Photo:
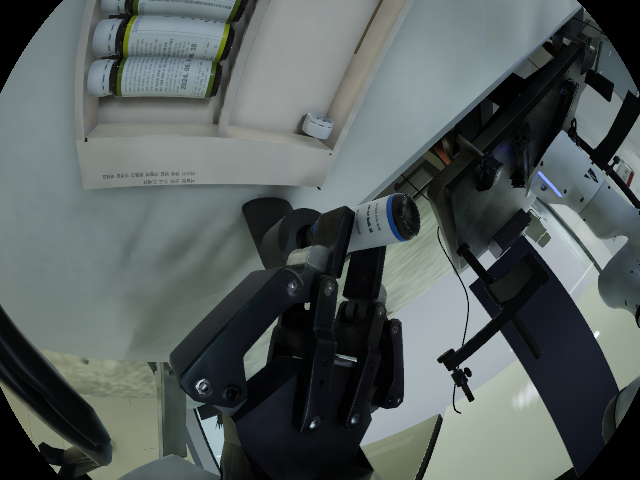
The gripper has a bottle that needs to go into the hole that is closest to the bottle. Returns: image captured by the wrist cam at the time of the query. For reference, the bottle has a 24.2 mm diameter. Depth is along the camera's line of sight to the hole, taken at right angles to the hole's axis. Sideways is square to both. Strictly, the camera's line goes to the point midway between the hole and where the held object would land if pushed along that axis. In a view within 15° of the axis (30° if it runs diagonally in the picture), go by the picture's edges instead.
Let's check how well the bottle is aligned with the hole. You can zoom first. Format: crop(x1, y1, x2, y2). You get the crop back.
crop(250, 120, 440, 310)
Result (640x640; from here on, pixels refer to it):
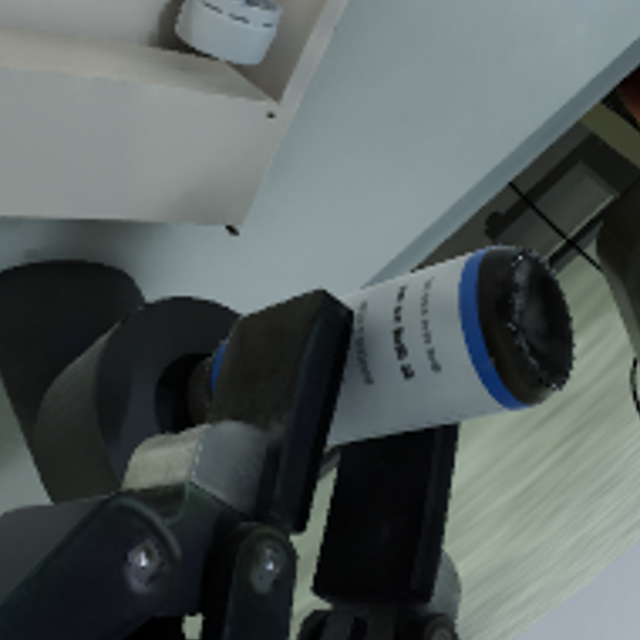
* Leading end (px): (223, 401)
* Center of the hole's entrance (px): (208, 410)
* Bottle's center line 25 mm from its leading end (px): (315, 377)
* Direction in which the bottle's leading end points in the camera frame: [-0.66, 0.17, 0.73]
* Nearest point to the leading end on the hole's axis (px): (230, 398)
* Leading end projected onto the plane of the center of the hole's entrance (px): (201, 413)

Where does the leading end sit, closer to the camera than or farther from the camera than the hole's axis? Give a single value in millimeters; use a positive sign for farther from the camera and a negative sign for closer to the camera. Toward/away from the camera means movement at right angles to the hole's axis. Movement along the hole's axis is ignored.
-1.9

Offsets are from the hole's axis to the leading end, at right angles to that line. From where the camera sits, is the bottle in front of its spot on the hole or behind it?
in front

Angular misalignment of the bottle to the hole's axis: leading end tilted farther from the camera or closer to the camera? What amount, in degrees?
5 degrees closer

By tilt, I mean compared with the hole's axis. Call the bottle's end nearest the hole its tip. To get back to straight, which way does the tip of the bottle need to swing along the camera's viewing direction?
Away from the camera
